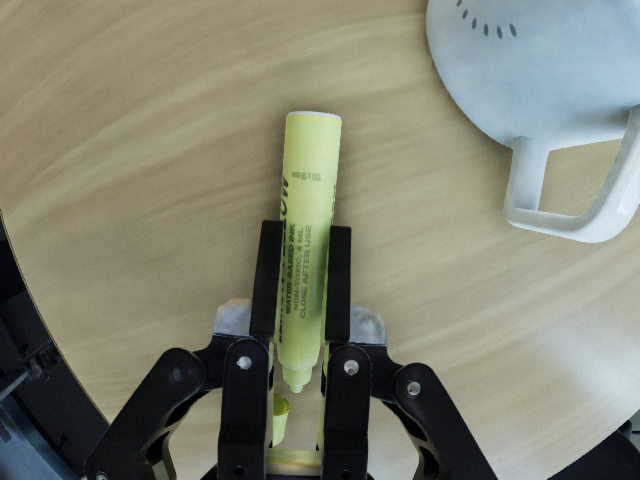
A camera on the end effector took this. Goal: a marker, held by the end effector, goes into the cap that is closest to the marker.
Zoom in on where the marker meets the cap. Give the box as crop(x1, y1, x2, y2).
crop(240, 320, 360, 440)
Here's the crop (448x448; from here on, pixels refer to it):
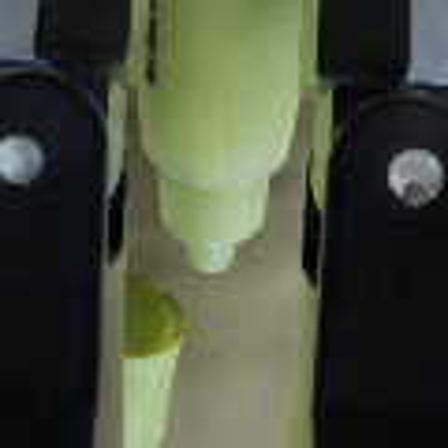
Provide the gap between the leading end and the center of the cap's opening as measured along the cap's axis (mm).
11.2
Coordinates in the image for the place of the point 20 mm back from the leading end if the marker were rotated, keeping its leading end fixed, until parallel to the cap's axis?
[250, 139]
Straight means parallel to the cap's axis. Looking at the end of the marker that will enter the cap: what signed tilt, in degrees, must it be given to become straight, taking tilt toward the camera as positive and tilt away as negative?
3°
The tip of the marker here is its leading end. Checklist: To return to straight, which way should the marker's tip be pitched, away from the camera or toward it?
The tip should be pitched 3° toward the camera.
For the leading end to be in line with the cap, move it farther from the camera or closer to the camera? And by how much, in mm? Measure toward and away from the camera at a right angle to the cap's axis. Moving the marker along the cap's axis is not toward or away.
0.5 mm farther
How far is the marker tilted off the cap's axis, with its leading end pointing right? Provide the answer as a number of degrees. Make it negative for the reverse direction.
+11
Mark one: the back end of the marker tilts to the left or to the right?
left
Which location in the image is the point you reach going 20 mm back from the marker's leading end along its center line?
[216, 137]
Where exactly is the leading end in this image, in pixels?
[208, 270]
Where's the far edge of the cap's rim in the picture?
[133, 280]
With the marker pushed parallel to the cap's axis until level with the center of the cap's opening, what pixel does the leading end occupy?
[188, 333]
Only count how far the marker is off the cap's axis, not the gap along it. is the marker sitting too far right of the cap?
yes
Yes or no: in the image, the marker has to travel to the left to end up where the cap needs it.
Yes
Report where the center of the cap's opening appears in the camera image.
[123, 312]
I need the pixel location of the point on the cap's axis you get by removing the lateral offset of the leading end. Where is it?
[140, 247]
